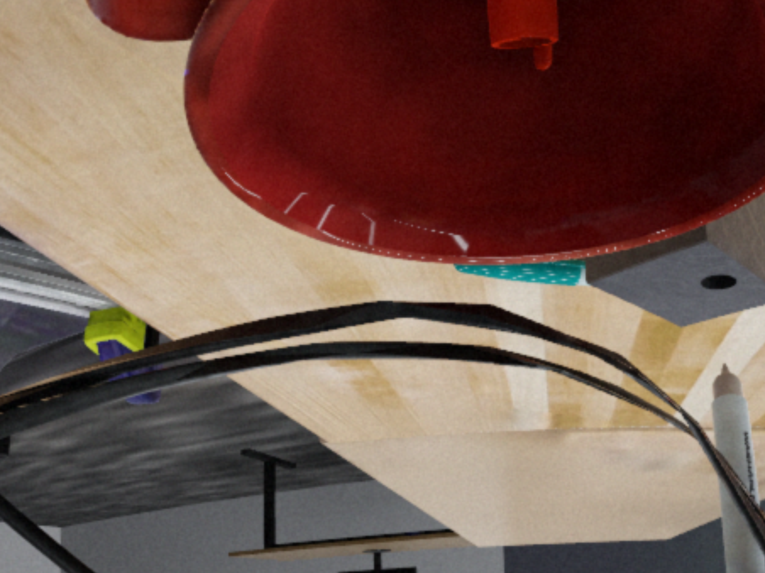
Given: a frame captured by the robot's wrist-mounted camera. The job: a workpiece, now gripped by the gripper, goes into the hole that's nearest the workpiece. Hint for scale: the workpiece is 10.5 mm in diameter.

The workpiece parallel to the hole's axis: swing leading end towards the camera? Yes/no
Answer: Yes

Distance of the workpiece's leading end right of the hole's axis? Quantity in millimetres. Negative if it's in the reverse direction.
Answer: -0.4
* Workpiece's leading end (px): [724, 364]
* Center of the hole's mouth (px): [718, 282]
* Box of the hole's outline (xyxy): [700, 274, 736, 289]
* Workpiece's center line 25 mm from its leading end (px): [732, 434]

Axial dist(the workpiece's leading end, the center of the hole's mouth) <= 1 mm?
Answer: No
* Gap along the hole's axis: 27.1 mm
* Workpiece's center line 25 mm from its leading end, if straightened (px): [730, 445]
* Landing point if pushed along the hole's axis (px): [717, 282]
